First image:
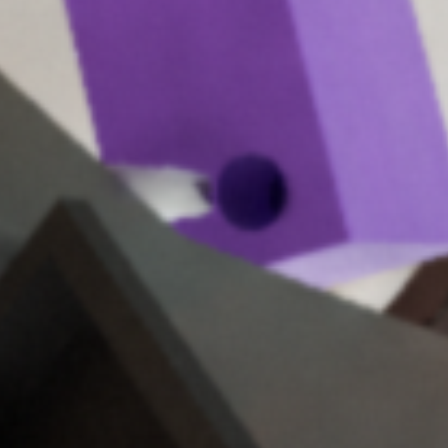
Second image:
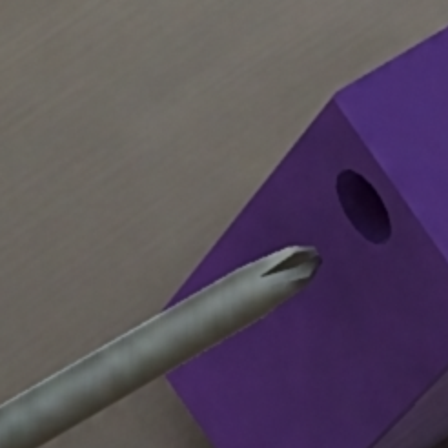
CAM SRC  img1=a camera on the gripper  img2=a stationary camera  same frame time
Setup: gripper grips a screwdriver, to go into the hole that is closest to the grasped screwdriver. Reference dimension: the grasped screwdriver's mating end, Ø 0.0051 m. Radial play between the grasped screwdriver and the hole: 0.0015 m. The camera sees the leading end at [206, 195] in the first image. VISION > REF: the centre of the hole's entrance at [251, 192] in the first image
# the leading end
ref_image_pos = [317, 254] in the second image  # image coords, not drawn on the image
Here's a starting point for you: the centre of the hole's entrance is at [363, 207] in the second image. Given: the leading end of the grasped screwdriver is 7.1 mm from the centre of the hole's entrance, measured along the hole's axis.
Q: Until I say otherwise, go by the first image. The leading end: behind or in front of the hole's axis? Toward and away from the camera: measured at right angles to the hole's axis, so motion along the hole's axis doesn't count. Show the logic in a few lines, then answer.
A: The first image: leading end at [206, 195], hole at [251, 192]
The second image: leading end at [317, 254], hole at [363, 207]
Let g be the gap along the axis, d the offset away from the first image's camera, and s the offset downward in the first image
s ≈ 0.7 mm
In the first image it looks 4.6 mm out along the axis: 0.45 g + 0.89 d = 4.6
In the second image it looks 6.1 mm out along the axis: 0.89 g + 0.08 d - 0.45 s = 6.1
Solving: g = 7.1 mm, d = 1.6 mm
Final answer: Behind

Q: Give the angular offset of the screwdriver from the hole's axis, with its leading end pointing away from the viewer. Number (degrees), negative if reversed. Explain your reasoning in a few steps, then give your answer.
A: Leading end at [206, 195]
10 mm back along its center line: [161, 192]
If it were straight, that would be at [160, 192]
The difference has a component of 1.7 px toward the viewer
At about 8.78 px/mm, that's 1.7 / 8.78 = 0.2 mm
Its rear end leans asin(0.2 / 10) = 1° that way, so its leading end points away from the viewer
Final answer: 1
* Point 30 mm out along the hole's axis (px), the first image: [109, 182]
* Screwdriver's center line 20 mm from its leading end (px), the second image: [152, 349]
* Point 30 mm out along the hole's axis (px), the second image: [120, 353]
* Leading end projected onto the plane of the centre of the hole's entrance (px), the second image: [373, 220]
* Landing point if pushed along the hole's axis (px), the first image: [237, 197]

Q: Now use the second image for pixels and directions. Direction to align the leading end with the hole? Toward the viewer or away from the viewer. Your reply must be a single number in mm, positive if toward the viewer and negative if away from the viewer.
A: -0.4
